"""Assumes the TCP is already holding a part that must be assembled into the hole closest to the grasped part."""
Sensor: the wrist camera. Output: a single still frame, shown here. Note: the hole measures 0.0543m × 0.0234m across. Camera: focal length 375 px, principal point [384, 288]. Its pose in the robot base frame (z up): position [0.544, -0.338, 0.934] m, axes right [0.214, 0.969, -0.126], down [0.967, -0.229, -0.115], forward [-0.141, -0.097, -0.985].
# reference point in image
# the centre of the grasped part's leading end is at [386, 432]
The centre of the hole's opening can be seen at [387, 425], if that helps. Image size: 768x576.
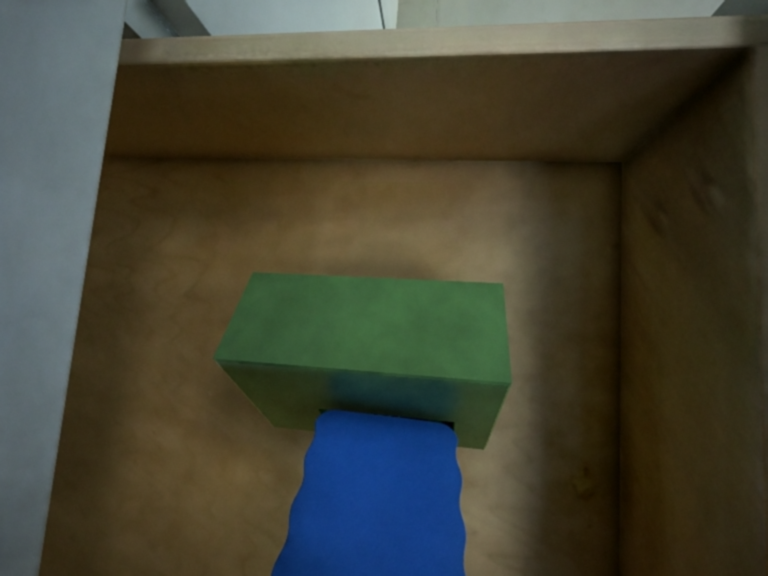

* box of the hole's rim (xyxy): [317, 408, 456, 442]
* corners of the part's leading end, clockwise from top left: [327, 406], [451, 423], [441, 457], [327, 441]
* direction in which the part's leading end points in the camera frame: [0.10, -0.55, 0.83]
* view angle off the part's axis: 55 degrees
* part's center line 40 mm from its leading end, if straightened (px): [371, 557]
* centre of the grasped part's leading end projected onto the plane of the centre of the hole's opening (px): [388, 421]

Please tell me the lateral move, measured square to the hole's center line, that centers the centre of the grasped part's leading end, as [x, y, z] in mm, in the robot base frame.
[2.8, -1.3, -4.7]

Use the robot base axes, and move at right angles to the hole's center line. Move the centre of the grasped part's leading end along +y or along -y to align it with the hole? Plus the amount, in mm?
-y, 1.3 mm

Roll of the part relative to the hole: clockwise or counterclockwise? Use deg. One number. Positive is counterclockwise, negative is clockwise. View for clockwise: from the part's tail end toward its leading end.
-7

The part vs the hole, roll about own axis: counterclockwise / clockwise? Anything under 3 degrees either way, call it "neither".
clockwise

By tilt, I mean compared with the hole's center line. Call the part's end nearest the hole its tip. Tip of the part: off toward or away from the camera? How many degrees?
Away, 18°

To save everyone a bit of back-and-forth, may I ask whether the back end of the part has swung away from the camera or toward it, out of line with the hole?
Toward

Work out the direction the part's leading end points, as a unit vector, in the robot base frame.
[-0.63, 0.14, -0.77]

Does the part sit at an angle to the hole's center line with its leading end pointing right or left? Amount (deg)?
left, 1 degree

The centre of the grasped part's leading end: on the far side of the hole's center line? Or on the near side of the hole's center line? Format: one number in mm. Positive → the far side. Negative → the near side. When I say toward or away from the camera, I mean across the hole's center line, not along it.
-5.6
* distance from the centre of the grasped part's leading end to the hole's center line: 5.6 mm
